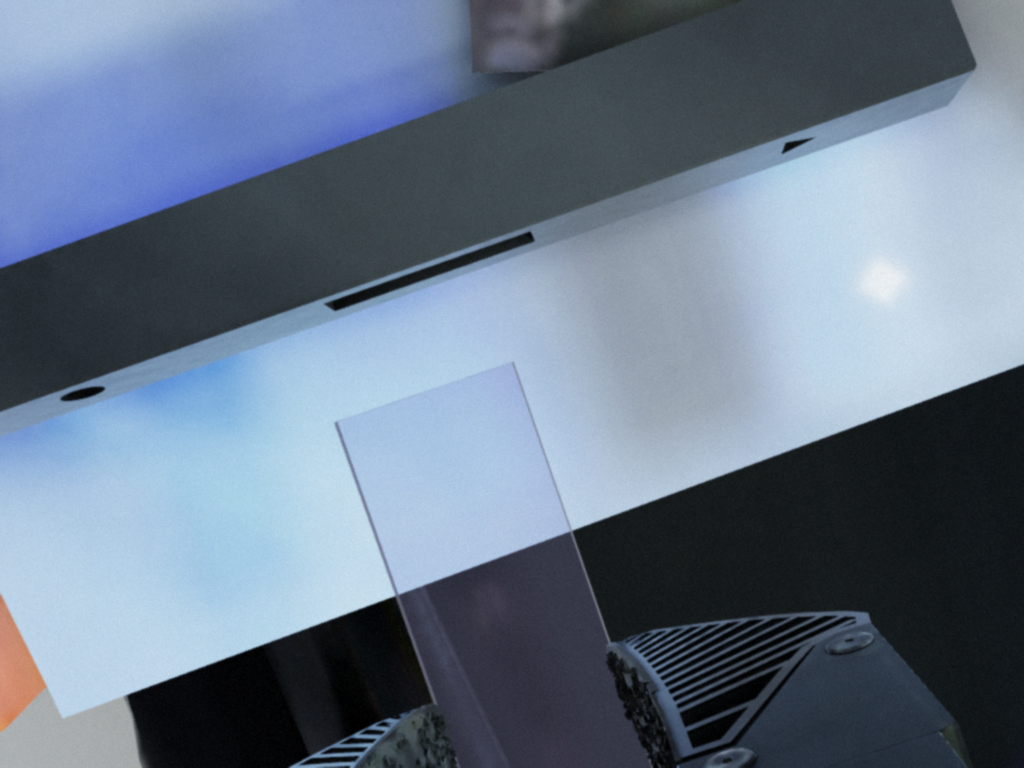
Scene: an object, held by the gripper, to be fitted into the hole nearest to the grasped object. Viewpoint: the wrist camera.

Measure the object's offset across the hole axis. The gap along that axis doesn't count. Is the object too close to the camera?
Yes.
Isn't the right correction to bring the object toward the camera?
No
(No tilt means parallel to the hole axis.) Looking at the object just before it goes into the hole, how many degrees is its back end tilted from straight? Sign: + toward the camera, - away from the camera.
-11°
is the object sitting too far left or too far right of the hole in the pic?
too far left
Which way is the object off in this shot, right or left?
It's off to the left.
